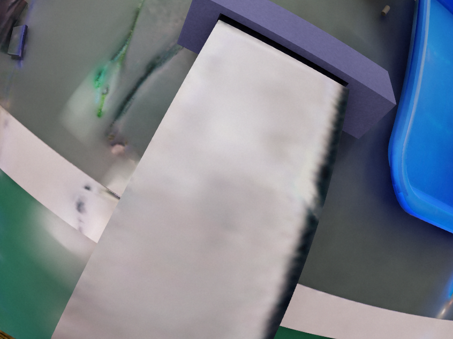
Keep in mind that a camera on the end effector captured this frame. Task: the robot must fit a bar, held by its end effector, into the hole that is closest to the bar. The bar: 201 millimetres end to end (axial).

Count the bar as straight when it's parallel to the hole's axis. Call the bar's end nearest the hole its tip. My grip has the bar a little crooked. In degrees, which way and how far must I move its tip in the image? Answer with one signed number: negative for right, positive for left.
5.2°
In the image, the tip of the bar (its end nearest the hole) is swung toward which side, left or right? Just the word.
right
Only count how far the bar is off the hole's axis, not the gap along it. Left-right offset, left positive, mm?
-1 mm
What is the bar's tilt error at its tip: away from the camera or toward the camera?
The tip is off by 18.0° toward the camera.
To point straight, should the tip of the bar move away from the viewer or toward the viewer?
away
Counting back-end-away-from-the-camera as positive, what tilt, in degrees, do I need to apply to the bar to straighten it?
-18.0 degrees
